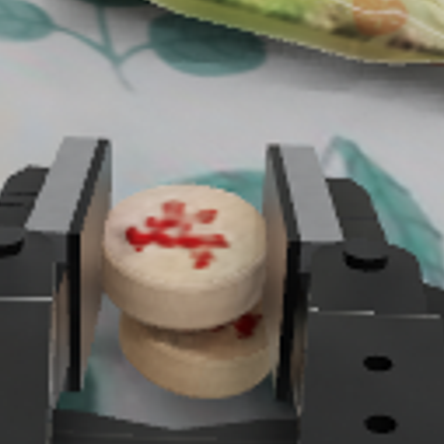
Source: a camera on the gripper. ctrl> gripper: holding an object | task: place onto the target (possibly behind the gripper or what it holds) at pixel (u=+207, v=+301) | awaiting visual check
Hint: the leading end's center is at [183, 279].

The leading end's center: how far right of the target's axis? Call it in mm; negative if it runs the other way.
-4
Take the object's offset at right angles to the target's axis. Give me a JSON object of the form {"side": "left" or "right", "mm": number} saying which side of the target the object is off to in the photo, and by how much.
{"side": "left", "mm": 4}
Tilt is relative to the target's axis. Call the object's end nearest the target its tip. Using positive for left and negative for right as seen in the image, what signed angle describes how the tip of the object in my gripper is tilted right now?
-9°
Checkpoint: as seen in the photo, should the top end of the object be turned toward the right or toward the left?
right
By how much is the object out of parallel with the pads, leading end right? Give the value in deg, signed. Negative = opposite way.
0
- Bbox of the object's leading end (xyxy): [100, 229, 266, 335]
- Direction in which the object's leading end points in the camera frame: [-0.01, 0.92, 0.39]
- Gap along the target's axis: 4 mm
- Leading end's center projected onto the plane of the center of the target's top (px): [178, 299]
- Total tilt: 9 degrees
